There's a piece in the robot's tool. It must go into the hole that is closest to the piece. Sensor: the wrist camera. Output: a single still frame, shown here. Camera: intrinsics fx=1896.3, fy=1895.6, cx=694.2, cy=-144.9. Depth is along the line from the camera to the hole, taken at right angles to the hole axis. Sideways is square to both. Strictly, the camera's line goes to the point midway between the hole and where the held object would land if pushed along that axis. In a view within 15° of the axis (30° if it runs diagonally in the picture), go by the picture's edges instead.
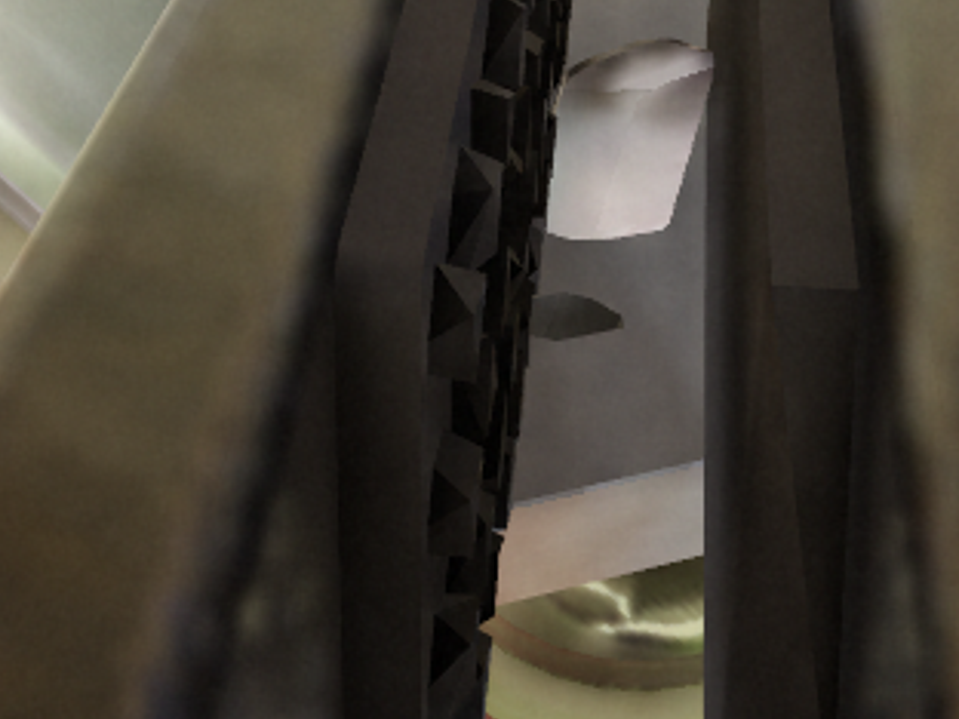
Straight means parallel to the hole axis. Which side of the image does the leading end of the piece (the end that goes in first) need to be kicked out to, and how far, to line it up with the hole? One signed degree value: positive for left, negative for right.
3.1°
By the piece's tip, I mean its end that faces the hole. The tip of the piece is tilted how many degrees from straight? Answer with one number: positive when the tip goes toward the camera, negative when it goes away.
+5.1°
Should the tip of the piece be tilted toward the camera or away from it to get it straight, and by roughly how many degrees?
Away from the camera, 5.1°
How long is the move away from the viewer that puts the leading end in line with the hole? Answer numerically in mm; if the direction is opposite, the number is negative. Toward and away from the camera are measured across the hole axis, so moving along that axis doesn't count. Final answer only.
7
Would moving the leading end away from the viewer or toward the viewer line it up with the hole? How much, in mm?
7 mm away
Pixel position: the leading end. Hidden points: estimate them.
(594, 230)
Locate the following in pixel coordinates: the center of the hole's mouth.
(559, 316)
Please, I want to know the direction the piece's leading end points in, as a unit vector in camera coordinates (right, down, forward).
[-0.18, 0.62, 0.76]
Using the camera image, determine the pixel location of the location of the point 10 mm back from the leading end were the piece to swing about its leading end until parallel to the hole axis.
(628, 149)
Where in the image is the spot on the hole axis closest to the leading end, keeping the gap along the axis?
(642, 122)
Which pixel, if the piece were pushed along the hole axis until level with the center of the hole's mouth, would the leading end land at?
(518, 408)
